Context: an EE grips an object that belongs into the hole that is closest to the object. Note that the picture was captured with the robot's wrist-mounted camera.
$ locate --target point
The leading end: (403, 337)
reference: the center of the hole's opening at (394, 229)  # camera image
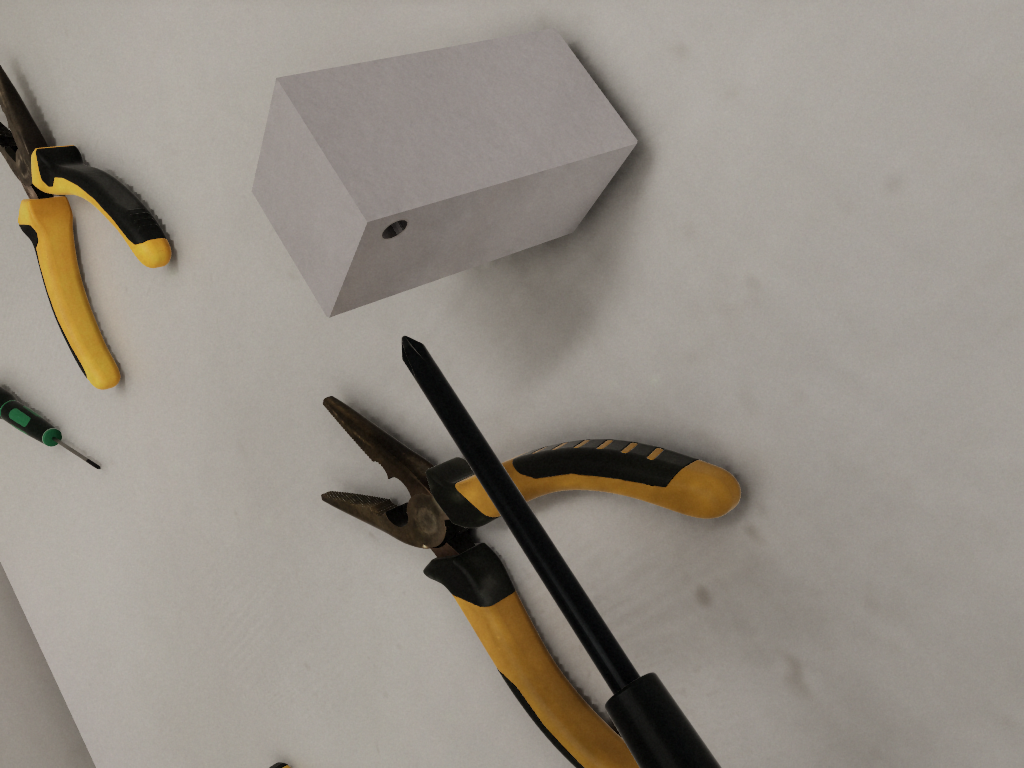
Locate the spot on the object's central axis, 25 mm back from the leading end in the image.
(472, 444)
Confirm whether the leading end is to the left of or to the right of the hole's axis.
Left
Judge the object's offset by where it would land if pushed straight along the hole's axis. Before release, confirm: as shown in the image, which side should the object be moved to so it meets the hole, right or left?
Right
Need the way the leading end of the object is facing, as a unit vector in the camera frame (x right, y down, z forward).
[-0.50, -0.73, 0.46]
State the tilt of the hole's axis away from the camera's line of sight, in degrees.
65
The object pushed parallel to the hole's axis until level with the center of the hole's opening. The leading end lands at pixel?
(349, 249)
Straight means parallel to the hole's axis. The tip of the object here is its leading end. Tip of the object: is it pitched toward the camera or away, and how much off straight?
Away, 15°
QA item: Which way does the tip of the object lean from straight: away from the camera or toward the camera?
The tip leans 15° away from the camera.
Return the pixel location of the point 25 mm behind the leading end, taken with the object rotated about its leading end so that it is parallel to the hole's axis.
(476, 455)
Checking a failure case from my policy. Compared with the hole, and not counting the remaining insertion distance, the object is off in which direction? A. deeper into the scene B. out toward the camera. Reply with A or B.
B
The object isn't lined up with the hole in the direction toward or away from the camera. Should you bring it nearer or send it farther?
Farther
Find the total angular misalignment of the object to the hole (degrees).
15
